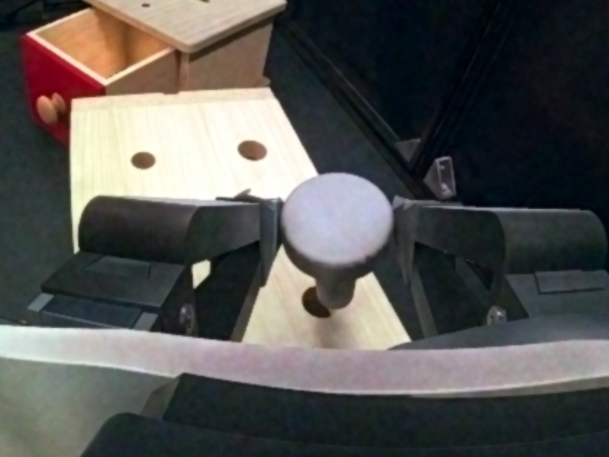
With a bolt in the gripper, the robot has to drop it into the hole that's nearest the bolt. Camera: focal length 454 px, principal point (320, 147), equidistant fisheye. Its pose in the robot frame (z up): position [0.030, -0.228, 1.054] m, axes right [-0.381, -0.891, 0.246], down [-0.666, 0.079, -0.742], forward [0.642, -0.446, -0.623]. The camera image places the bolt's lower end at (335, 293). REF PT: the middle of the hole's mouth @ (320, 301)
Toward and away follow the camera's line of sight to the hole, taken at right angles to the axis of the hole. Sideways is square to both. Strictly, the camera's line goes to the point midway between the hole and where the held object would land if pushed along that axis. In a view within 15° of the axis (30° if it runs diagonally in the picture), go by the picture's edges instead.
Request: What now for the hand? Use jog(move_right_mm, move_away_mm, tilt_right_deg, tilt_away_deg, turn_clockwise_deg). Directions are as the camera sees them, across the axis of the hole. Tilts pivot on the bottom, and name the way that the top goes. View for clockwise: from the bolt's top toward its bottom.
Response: jog(-3.8, 1.8, 11, 13, 0)
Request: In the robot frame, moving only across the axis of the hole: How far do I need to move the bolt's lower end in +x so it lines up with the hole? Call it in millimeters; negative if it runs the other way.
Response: 4.0
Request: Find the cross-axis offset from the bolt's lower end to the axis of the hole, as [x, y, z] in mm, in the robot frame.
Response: [4.0, 1.3, 0.0]
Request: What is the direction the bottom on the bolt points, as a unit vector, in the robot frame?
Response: [0.02, -0.29, -0.96]
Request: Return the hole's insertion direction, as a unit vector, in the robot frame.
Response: [0.00, 0.00, -1.00]
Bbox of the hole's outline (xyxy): [301, 286, 338, 318]
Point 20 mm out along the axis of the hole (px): (333, 276)
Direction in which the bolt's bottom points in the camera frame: [0.02, 0.68, 0.74]
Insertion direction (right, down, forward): [-0.25, 0.74, 0.62]
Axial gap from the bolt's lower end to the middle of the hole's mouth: 13.2 mm
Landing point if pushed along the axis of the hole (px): (326, 309)
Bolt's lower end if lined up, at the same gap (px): (328, 285)
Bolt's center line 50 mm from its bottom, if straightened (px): (378, 210)
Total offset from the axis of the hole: 4.2 mm
